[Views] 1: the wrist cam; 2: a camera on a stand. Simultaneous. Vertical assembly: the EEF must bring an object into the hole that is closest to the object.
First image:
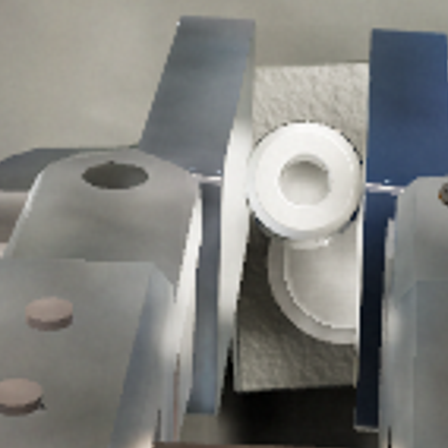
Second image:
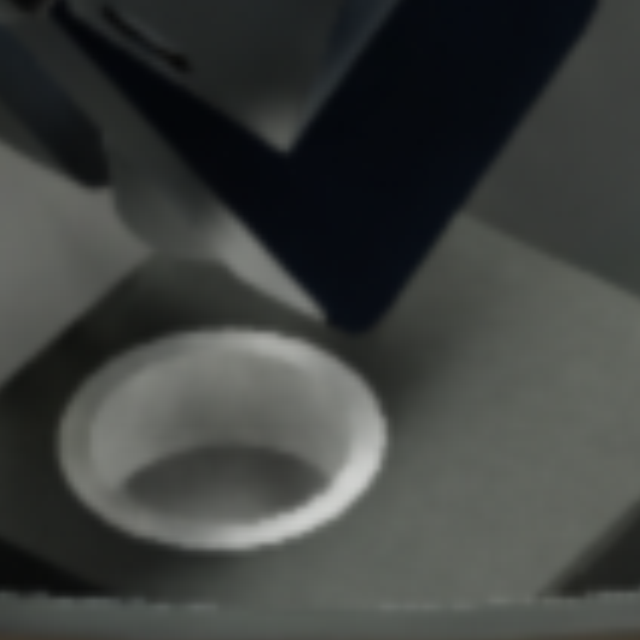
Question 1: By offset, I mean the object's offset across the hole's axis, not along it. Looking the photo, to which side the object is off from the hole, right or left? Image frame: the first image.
Left

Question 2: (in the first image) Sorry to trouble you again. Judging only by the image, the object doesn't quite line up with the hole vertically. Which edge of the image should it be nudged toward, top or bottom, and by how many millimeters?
Bottom, 6.5 mm

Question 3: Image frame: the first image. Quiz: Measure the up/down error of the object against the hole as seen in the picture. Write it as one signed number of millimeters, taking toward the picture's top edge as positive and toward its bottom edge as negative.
+6.5 mm

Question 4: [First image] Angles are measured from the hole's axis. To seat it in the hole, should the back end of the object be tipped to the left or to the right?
right

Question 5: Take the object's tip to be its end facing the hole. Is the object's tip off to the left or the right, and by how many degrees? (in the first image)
The right, 4.1°

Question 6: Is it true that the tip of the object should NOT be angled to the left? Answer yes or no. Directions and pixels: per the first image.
no
